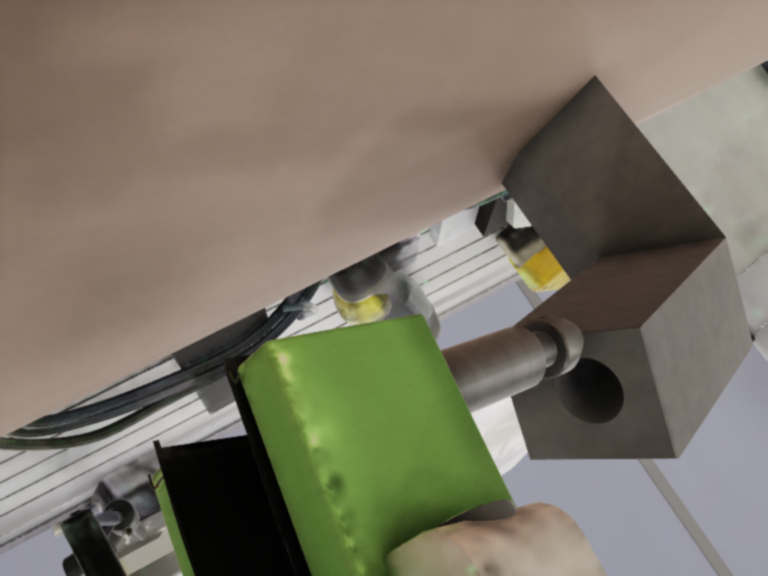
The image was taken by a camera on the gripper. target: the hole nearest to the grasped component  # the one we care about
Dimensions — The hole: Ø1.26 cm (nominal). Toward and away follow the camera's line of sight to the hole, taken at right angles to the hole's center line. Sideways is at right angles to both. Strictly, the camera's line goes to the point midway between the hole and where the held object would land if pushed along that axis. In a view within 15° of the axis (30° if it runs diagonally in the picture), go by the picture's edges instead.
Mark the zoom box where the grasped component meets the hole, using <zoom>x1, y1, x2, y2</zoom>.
<zoom>370, 230, 670, 530</zoom>
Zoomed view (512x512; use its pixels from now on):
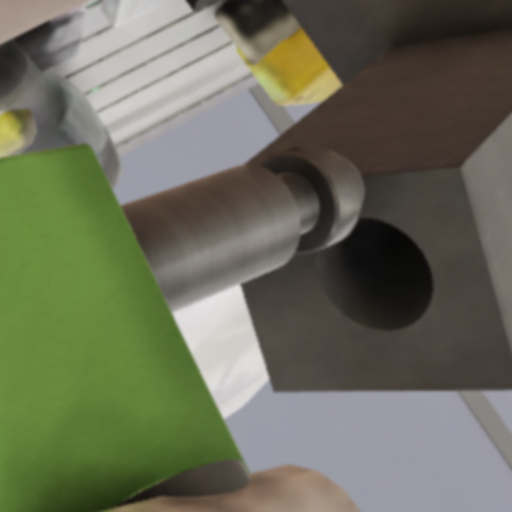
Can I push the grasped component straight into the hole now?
No. Swing the grasped component's tail end 12.3 deg toward the bottom of the picture, pivoting on its leading end. Move the grasped component 9 mm toward the bottom of the picture and 8 mm further from the camera. Then push it straight in.
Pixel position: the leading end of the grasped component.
(338, 185)
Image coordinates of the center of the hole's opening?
(373, 274)
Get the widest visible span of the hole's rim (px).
127 px
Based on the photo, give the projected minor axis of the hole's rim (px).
101 px
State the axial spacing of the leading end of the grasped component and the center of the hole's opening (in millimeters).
5 mm
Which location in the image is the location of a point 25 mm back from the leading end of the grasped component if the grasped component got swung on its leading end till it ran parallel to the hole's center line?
(218, 295)
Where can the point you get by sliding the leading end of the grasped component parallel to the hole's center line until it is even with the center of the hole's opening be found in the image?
(357, 168)
